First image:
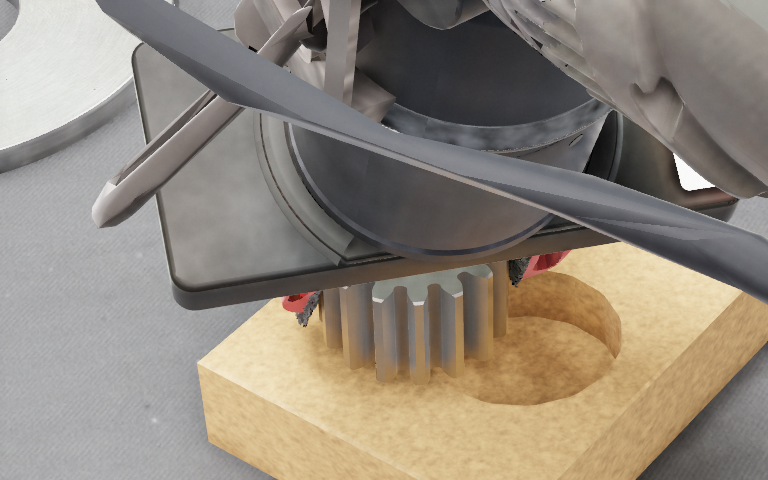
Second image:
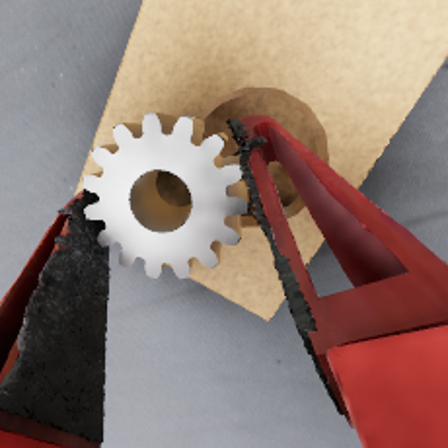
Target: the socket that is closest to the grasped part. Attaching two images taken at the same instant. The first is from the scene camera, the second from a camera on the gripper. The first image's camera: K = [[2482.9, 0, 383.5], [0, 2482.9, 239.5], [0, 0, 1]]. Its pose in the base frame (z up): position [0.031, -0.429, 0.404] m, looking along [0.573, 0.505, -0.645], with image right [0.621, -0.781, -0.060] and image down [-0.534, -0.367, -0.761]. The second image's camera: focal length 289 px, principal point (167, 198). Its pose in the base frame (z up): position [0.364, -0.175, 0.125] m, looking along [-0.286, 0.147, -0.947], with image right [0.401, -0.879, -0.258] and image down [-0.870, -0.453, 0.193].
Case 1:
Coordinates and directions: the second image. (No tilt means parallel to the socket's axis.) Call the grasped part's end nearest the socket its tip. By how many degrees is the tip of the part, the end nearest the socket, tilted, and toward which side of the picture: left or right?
2.0° to the left
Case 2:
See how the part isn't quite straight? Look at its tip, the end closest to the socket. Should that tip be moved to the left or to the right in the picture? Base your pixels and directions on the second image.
Right
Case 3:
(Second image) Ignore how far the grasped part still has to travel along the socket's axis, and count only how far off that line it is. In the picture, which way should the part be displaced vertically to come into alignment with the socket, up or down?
Up
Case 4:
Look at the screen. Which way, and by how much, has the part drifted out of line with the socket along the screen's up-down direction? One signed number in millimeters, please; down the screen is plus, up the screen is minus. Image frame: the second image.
+7.4 mm
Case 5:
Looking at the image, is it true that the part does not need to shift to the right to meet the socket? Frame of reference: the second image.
No
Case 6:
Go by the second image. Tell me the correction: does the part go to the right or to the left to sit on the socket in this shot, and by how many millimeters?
To the right, 22.4 millimeters
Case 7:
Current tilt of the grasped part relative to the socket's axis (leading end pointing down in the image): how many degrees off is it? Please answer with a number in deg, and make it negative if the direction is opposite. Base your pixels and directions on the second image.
-1.9
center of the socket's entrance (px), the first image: (520, 334)
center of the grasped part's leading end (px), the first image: (414, 318)
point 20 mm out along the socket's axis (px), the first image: (518, 267)
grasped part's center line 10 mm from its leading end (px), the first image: (413, 286)
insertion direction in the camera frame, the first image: [0.06, 0.76, 0.65]
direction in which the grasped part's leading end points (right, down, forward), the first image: [0.03, 0.74, 0.68]
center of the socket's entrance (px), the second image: (251, 160)
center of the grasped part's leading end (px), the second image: (178, 183)
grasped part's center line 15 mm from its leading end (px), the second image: (168, 193)
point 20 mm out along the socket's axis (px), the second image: (252, 165)
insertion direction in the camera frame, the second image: [0.26, -0.19, 0.95]
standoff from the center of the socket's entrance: 7.9 mm
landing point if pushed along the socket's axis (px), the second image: (183, 180)
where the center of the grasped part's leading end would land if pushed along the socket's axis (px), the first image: (416, 344)
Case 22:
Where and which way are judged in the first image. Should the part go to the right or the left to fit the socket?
It should go to the right.
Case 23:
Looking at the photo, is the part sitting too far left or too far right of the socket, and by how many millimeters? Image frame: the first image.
Too far left, 23.5 mm
